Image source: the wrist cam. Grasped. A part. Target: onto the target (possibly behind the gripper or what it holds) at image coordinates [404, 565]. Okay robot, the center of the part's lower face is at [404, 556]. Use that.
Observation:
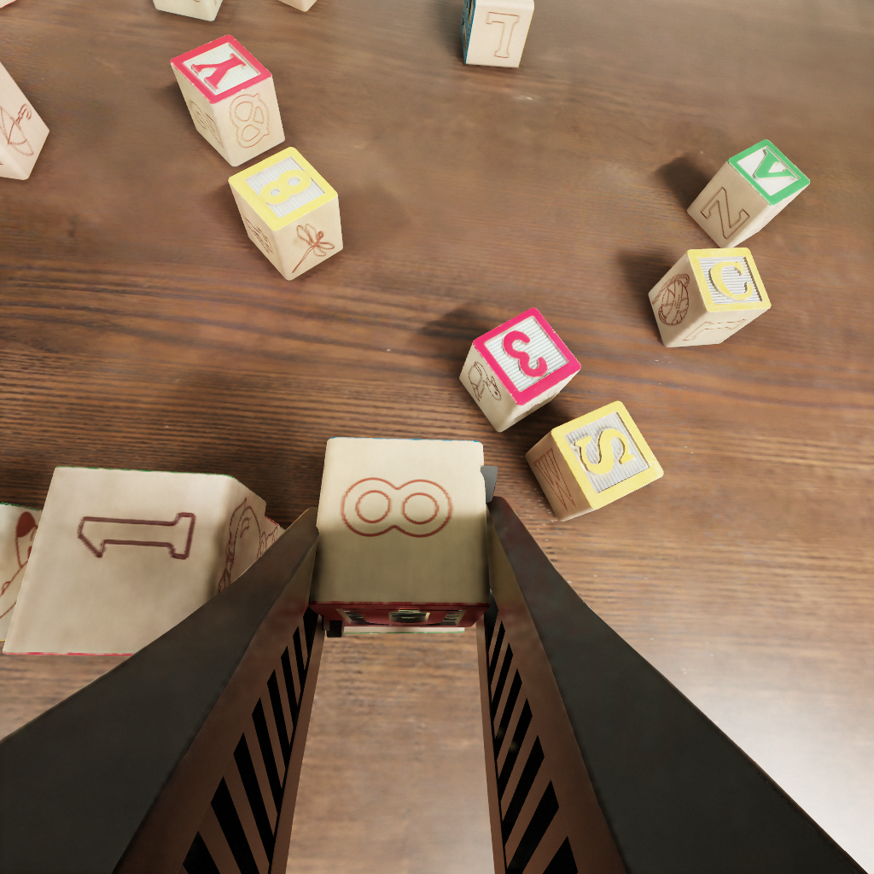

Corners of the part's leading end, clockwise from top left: [345, 494], [467, 496], [470, 627], [332, 626]
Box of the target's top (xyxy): [337, 501, 465, 635]
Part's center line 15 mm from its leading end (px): [403, 538]
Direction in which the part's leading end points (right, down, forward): [-0.05, 0.47, 0.88]
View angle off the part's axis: 14 deg
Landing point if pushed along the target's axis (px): [403, 558]
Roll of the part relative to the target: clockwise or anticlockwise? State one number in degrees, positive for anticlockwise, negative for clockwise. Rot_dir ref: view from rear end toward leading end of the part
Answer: -1
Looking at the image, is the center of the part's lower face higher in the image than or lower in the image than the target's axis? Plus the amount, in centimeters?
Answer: Higher, 0.17 cm
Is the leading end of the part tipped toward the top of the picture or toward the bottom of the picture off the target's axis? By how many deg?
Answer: Down, 10 deg
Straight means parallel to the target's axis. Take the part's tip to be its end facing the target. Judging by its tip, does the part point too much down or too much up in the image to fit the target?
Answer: down
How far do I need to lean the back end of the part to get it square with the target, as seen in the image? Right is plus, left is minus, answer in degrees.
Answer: 4°
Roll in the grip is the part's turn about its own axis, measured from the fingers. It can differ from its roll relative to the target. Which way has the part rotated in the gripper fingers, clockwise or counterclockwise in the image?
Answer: Clockwise
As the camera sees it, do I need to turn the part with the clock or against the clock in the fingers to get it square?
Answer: against
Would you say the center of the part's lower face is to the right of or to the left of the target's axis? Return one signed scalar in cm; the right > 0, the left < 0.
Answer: -0.03
